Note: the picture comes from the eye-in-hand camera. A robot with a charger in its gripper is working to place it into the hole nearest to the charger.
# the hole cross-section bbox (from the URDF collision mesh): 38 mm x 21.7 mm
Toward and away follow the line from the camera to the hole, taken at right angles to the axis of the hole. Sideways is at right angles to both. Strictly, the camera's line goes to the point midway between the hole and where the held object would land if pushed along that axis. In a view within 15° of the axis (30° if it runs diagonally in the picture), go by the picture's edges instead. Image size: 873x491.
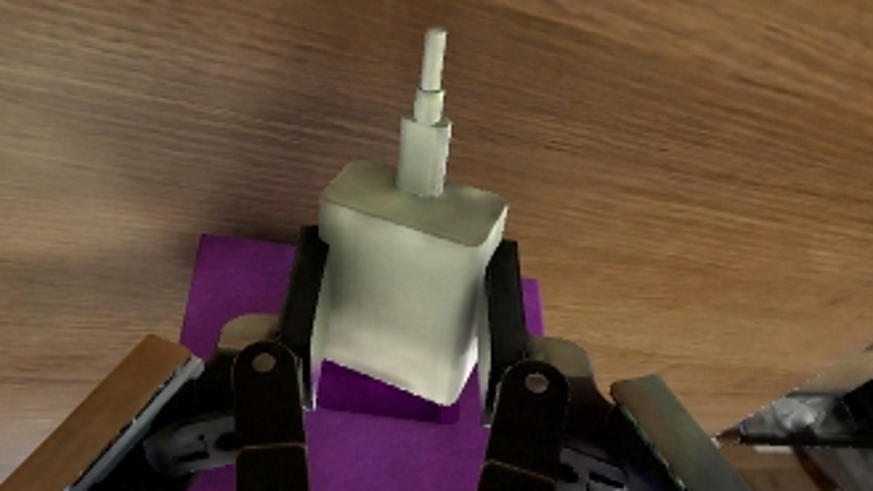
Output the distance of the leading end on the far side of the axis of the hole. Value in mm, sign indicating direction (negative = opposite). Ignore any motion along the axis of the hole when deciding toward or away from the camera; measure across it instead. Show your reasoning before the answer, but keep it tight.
Leading end at (394,379), hole at (389,379)
Gap along the axis ≈ 6.8 mm
Pushed straight in, it lands at (388,391)
Its miss has a component of 11.1 px towards the camera
Scale that way ≈ 3.33 px/mm
Offset = 11.1 / 3.33 = 3.3 mm
=> -3.3
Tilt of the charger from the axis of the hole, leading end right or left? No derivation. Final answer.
right
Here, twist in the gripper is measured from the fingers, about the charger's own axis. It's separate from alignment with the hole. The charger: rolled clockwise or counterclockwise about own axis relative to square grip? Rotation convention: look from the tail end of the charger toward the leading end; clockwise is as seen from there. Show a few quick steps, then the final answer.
Across its leading end, its midline runs from (369,369) to (419,389)
Square in the fingers, that would run from (366,376) to (421,382)
So it's rolled about 21° clockwise
=> clockwise
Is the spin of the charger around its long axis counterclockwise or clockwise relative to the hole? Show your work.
Across its leading end, its midline runs from (369,369) to (419,389)
Matched to the hole, that would run from (366,378) to (421,380)
So it's rolled about 25° clockwise
=> clockwise
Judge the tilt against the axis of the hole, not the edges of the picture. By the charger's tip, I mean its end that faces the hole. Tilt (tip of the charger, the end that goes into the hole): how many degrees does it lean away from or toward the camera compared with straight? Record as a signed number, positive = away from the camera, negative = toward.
-11°
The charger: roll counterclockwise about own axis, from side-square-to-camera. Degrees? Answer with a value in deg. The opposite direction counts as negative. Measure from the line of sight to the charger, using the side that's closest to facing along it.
-19
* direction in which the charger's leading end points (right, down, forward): [-0.02, 0.80, 0.61]
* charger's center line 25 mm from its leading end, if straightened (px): (416,328)
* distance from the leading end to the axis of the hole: 3.5 mm
